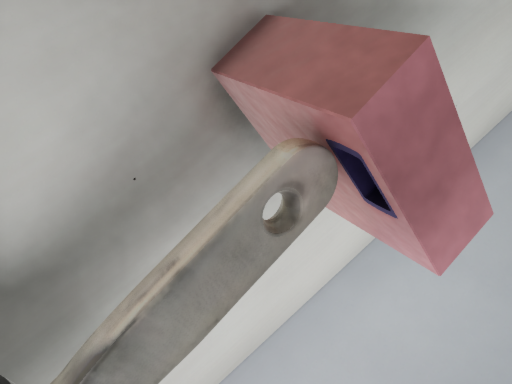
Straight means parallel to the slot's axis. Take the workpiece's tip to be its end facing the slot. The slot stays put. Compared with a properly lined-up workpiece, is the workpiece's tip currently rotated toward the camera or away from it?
The tip is rotated 4° away from the camera.
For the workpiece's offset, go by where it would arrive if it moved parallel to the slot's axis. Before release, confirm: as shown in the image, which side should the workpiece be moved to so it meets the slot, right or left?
Right
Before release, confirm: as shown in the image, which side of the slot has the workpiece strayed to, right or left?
Left
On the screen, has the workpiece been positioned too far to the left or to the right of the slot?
It has been positioned too far to the left.
